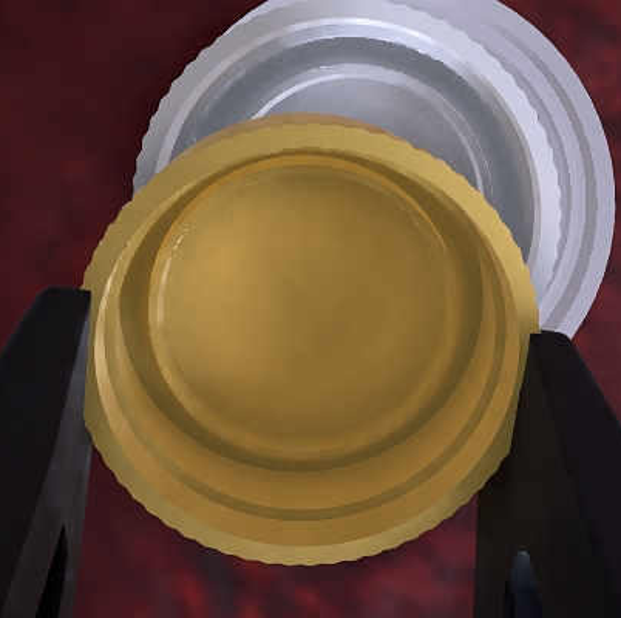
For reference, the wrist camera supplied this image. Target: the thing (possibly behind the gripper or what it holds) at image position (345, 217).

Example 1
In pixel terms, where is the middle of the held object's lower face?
(303, 301)
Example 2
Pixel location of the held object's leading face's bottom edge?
(305, 474)
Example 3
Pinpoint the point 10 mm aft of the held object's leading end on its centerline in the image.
(309, 343)
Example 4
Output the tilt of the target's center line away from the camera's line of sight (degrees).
6
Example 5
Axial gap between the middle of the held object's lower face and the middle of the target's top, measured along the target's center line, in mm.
Hard to tell from nearly end-on: roughly 1 to 12 mm. A side view would settle it.
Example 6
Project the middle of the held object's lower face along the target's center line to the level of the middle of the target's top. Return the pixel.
(308, 292)
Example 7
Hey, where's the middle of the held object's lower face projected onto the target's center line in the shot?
(342, 222)
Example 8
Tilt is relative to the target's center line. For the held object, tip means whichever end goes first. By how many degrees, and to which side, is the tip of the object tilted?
7° to the left
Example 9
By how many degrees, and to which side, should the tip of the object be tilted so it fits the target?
7° to the right
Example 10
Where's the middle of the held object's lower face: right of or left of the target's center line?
left
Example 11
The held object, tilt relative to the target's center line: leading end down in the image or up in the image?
up
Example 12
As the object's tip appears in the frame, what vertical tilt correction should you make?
Tip tilted down
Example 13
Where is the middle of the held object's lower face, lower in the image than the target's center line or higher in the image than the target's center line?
lower
